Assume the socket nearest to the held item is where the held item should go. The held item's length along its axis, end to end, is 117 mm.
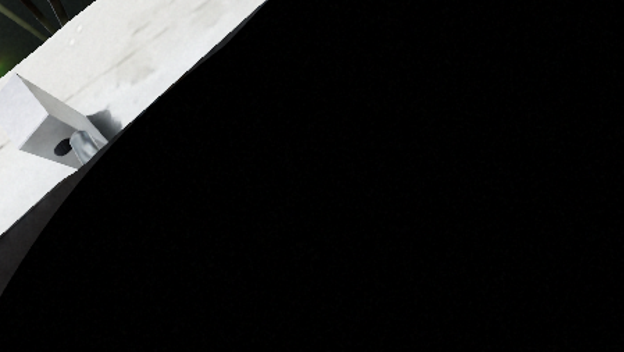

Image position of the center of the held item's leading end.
(78, 136)
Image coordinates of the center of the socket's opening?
(64, 147)
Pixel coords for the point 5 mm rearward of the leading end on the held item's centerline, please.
(83, 144)
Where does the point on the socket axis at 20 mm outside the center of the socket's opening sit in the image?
(89, 179)
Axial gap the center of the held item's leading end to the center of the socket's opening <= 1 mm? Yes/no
no
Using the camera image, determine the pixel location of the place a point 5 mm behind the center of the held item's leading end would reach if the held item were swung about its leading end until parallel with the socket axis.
(84, 144)
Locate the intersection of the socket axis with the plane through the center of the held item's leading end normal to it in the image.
(70, 155)
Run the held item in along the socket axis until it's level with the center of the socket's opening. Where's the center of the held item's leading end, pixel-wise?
(71, 128)
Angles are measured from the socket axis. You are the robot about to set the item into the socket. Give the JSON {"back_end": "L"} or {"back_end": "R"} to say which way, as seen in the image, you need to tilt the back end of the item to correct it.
{"back_end": "R"}
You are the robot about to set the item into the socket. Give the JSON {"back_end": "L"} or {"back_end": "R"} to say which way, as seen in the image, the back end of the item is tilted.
{"back_end": "L"}
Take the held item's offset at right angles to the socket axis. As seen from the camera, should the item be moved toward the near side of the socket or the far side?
far
